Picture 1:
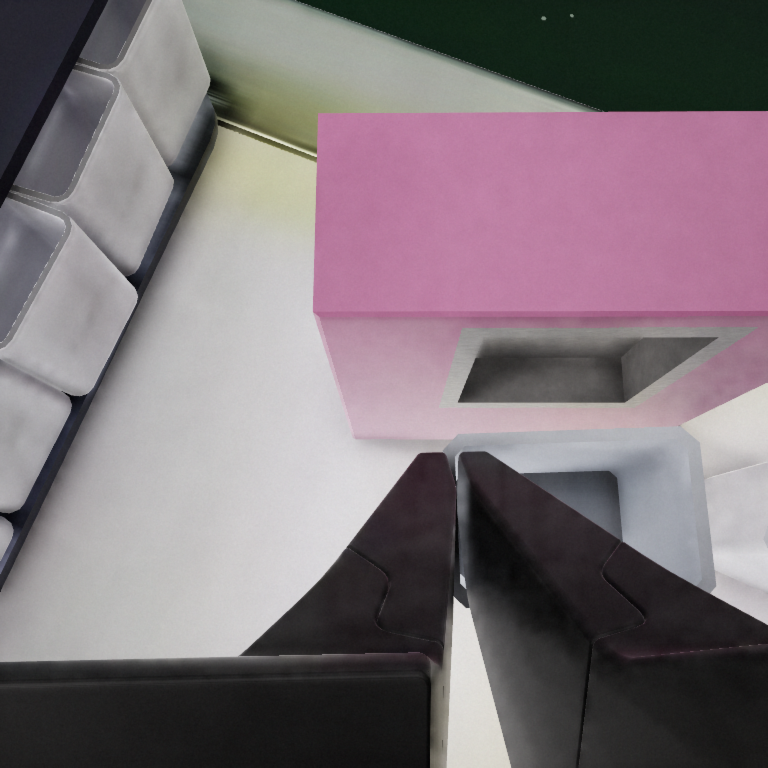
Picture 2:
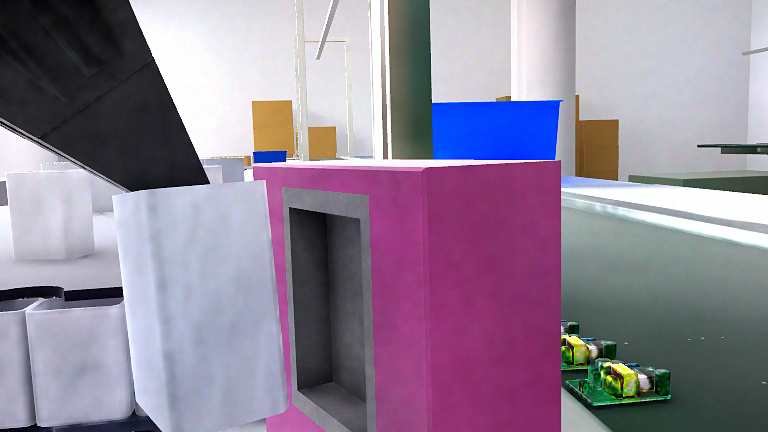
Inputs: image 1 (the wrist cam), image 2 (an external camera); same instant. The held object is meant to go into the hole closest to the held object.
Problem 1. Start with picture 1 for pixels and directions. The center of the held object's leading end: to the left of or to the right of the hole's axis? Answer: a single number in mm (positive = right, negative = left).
-4.0

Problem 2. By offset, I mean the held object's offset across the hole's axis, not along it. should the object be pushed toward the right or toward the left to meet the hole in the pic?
toward the right
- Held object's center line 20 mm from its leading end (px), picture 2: (160, 303)
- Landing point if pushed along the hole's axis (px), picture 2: (312, 278)

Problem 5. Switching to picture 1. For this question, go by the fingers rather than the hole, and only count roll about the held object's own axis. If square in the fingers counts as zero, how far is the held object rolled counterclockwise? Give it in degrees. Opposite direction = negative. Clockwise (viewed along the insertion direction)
5

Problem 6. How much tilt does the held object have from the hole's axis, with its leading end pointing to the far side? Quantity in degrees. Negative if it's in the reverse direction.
-2
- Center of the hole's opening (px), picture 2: (324, 315)
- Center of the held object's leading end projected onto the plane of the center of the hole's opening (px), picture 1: (542, 364)
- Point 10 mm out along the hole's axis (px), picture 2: (284, 322)
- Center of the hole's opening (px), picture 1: (565, 375)
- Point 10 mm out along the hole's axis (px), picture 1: (568, 427)

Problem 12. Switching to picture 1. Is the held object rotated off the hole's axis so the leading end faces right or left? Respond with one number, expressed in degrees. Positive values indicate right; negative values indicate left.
-1
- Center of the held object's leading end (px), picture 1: (547, 450)
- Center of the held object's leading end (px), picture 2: (250, 287)

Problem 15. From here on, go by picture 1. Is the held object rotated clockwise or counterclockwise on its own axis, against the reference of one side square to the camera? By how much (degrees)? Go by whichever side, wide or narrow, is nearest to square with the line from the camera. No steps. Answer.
Clockwise, 8 deg
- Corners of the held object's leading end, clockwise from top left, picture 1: (447, 434), (691, 425), (618, 462), (449, 467)

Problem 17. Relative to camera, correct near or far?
Far

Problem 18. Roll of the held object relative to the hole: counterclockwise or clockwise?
Counterclockwise
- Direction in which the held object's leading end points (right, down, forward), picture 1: [-0.02, -0.98, 0.22]
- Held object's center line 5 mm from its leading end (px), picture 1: (549, 479)

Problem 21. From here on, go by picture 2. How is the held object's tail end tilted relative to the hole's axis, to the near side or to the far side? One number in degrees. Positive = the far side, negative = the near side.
-1

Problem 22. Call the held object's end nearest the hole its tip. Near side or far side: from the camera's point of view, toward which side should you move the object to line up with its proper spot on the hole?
Near side

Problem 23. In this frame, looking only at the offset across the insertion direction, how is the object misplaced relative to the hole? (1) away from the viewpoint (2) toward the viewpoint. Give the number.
1
